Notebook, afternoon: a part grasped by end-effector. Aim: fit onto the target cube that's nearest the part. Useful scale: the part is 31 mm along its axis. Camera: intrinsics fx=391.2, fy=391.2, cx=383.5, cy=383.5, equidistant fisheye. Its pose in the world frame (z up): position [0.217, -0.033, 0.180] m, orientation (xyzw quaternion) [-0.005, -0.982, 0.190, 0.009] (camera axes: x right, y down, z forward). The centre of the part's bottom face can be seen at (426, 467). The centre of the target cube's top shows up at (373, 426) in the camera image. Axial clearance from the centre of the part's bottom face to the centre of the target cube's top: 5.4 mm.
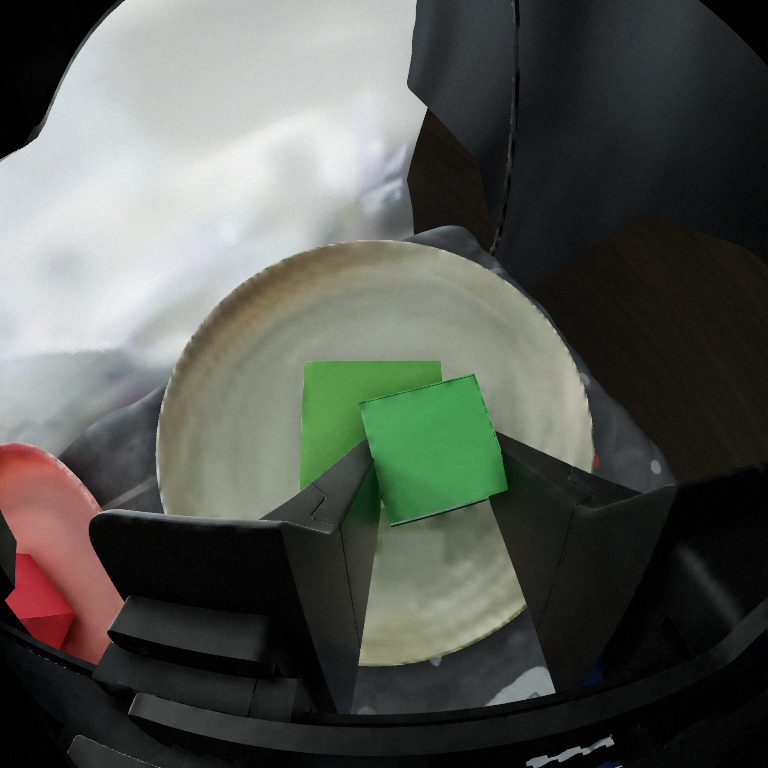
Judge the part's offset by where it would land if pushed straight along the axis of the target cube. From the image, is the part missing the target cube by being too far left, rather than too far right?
No
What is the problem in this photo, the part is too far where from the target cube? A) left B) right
B
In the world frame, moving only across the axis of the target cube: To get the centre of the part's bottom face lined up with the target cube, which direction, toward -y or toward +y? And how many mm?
15 mm -y
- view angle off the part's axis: 11°
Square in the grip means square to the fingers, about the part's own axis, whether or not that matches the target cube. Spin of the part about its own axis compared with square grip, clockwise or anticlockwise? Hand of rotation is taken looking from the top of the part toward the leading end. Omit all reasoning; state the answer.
anticlockwise
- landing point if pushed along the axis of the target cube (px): (424, 470)
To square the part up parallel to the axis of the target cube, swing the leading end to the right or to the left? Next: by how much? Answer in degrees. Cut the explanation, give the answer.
3° left
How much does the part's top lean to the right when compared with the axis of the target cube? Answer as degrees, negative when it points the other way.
-3
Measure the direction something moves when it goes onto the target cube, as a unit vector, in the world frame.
[0.00, 0.00, -1.00]
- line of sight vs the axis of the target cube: 16°
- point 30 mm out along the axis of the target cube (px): (371, 395)
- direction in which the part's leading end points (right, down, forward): [0.03, 0.38, 0.92]
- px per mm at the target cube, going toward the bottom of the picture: 2.9
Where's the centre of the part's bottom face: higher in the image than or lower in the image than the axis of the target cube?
lower
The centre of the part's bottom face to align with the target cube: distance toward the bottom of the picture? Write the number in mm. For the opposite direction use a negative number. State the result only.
-15
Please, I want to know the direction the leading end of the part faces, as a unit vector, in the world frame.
[-0.05, 0.01, -1.00]
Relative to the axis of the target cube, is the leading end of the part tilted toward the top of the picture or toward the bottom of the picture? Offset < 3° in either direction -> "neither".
neither
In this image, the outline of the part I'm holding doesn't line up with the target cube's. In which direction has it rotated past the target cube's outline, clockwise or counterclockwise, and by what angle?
Counterclockwise, 13°.
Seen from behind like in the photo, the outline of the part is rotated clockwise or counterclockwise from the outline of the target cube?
counterclockwise
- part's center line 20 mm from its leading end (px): (431, 454)
